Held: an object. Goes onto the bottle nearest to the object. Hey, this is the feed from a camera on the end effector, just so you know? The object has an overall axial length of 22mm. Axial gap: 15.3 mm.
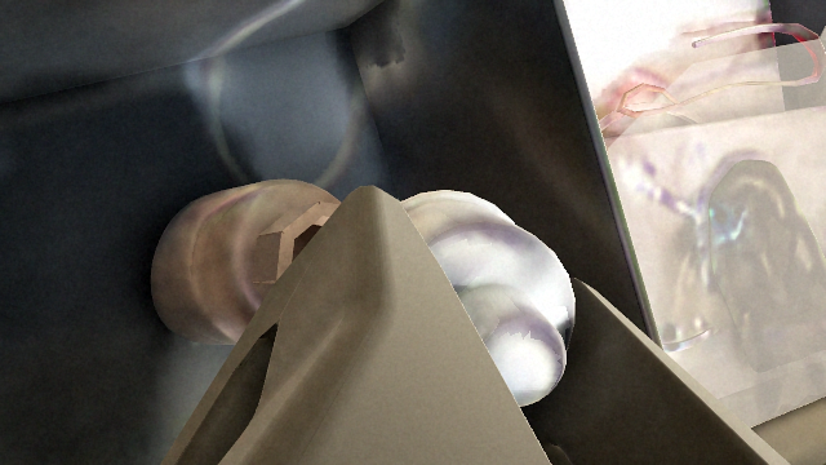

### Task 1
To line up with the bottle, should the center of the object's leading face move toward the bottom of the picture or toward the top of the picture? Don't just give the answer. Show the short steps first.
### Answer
Leading end at (438, 286), bottle at (335, 263)
Gap along the axis ≈ 15.3 mm
Pushed straight on, it lands at (369, 287)
Its miss has a component of 25.9 px toward the bottom of the picture
Scale that way ≈ 9.9 px/mm
Offset = 25.9 / 9.9 = 2.6 mm
=> up

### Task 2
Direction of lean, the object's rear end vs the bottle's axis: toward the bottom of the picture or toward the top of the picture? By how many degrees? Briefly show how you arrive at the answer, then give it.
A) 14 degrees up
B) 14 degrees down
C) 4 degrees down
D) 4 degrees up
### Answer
Leading end at (438, 286)
20 mm back along its center line: (515, 359)
If it were straight, that would be at (576, 283)
The difference has a component of 72.1 px toward the bottom of the picture
At about 14.89 px/mm, that's 72.1 / 14.89 = 4.8 mm
Its rear end leans asin(4.8 / 20) = 14° that way, so its leading end points toward the top of the picture
=> B

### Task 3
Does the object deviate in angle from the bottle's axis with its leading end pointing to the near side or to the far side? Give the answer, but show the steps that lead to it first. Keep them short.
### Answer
Leading end at (438, 286)
20 mm back along its center line: (515, 359)
If it were straight, that would be at (576, 283)
The difference has a component of 55.3 px to the near side
At about 12.38 px/mm, that's 55.3 / 12.38 = 4.5 mm
Its rear end leans asin(4.5 / 20) = 13° that way, so its leading end points to the far side
=> far side

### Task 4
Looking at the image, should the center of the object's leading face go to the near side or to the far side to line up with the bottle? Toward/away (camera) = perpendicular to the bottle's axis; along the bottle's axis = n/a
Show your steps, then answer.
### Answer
Leading end at (438, 286), bottle at (335, 263)
Gap along the axis ≈ 15.3 mm
Pushed straight on, it lands at (369, 287)
Its miss has a component of 32.2 px to the far side
Scale that way ≈ 9.15 px/mm
Offset = 32.2 / 9.15 = 3.5 mm
=> near side

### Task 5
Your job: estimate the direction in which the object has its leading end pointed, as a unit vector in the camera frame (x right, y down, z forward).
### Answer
[-0.23, -0.19, 0.95]

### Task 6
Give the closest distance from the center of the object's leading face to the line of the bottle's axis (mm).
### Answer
4.4
